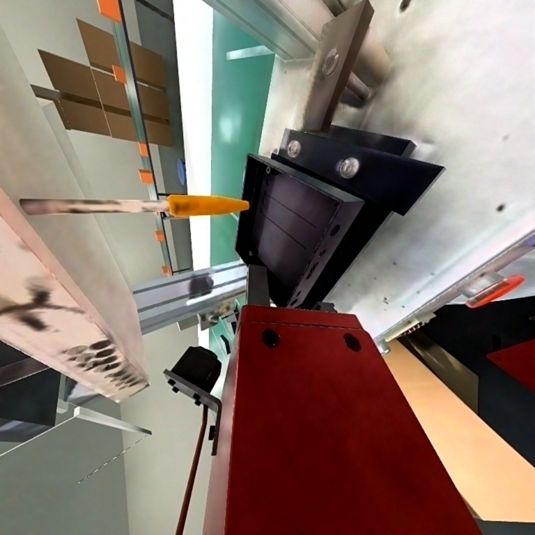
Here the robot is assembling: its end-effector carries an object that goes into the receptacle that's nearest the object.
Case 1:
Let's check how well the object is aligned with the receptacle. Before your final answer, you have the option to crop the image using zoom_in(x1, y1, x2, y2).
zoom_in(180, 50, 480, 350)
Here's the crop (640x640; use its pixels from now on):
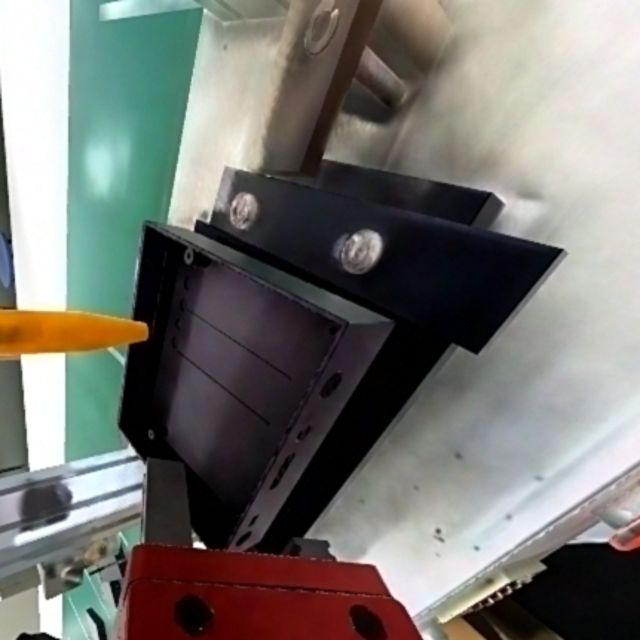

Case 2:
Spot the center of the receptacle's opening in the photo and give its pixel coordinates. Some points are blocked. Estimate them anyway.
[249, 384]

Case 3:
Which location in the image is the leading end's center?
[223, 390]

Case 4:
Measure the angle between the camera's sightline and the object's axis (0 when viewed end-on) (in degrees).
46

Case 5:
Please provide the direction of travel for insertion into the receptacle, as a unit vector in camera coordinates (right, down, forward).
[0.78, -0.23, 0.57]

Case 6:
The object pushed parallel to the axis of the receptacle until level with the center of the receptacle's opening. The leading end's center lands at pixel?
[259, 384]

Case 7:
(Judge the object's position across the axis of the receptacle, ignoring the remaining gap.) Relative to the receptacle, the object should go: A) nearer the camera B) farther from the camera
B

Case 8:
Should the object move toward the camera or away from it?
away
